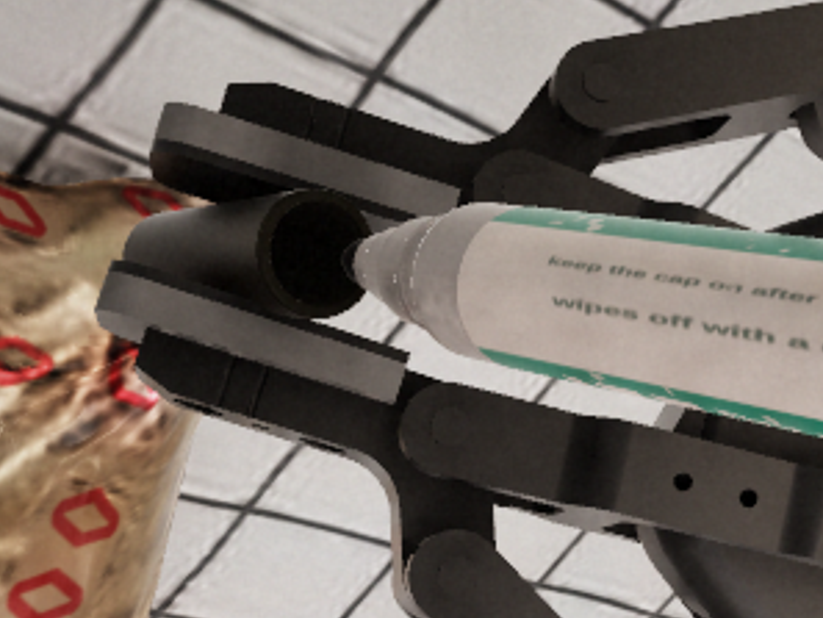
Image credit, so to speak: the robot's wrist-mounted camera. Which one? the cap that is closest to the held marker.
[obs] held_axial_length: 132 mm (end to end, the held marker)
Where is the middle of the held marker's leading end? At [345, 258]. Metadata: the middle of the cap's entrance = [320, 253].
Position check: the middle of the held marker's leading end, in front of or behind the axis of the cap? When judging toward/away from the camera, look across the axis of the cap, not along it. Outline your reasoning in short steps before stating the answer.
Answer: Leading end at [345, 258], cap at [320, 253]
Gap along the axis ≈ 22.8 mm
Pushed straight in, it lands at [252, 263]
Its miss has a component of 68.7 px toward the viewer
Scale that way ≈ 7.65 px/mm
Offset = 68.7 / 7.65 = 9.0 mm
Answer: in front
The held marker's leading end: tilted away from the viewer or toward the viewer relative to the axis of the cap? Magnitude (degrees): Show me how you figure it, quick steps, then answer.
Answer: Leading end at [345, 258]
50 mm back along its center line: [605, 301]
If it were straight, that would be at [611, 244]
The difference has a component of 9.0 px toward the viewer
At about 8.79 px/mm, that's 9.0 / 8.79 = 1.0 mm
Its rear end leans asin(1.0 / 50) = 1° that way, so its leading end points away from the viewer
Answer: away, 1 degree
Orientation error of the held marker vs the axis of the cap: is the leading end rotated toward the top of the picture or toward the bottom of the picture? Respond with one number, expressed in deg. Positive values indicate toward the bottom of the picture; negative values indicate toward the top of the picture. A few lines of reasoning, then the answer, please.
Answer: Leading end at [345, 258]
50 mm back along its center line: [605, 301]
If it were straight, that would be at [611, 244]
The difference has a component of 56.9 px toward the bottom of the picture
At about 10.83 px/mm, that's 56.9 / 10.83 = 5.3 mm
Its rear end leans asin(5.3 / 50) = 6° that way, so its leading end points toward the top of the picture
Answer: -6
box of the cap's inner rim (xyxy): [270, 200, 367, 306]
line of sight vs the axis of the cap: 28 degrees
